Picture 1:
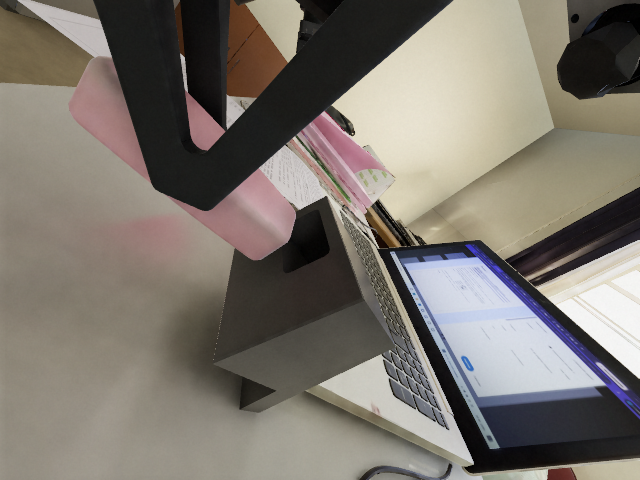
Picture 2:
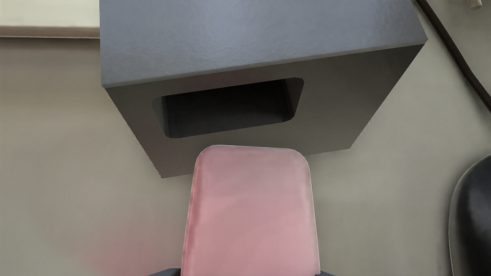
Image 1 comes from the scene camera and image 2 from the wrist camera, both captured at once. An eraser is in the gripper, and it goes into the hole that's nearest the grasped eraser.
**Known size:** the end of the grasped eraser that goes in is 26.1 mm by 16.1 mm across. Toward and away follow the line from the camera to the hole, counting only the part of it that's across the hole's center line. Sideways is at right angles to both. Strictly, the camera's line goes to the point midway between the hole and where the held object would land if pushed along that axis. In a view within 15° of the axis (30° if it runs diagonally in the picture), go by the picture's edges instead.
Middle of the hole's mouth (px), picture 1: (302, 238)
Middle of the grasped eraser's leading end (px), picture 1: (279, 237)
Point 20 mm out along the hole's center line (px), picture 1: (273, 199)
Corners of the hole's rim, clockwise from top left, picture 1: (281, 227), (318, 207), (331, 253), (283, 275)
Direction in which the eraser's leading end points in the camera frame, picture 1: [0.62, 0.65, 0.44]
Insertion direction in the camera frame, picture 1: [0.44, 0.64, 0.63]
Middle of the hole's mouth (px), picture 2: (229, 110)
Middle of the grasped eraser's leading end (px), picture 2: (248, 151)
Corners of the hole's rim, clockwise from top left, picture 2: (148, 98), (306, 75), (293, 120), (167, 139)
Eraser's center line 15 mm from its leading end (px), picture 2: (247, 224)
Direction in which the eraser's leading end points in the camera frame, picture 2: [0.01, -0.98, 0.22]
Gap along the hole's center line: 7.0 mm
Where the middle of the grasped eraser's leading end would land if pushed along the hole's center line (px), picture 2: (242, 122)
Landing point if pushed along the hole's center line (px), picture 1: (289, 249)
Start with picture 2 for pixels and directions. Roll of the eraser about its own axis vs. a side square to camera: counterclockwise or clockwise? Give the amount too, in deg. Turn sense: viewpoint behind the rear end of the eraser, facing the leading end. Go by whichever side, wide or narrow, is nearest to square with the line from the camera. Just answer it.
8.9° clockwise
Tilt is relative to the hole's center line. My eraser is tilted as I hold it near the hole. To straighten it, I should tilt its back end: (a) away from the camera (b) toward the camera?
b
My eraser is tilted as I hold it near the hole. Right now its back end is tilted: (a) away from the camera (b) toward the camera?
a
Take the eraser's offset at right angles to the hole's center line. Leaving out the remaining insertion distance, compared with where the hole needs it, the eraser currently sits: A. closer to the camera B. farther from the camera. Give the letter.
B
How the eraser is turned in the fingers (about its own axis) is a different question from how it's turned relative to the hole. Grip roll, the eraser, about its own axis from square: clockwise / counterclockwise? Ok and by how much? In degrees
8.3° clockwise
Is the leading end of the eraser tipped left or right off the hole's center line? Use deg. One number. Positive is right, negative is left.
10.7
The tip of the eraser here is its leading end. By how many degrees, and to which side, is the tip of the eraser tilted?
10.7° to the right
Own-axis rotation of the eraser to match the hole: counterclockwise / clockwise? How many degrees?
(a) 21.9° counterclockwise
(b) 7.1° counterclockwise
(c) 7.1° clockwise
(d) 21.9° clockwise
b
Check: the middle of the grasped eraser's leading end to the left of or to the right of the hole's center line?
Right
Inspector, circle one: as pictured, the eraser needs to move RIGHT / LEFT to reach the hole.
Left
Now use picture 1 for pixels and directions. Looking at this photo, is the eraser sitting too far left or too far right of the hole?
It's sitting too far left.
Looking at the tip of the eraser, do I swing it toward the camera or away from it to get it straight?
Away
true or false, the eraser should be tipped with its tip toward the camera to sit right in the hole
false
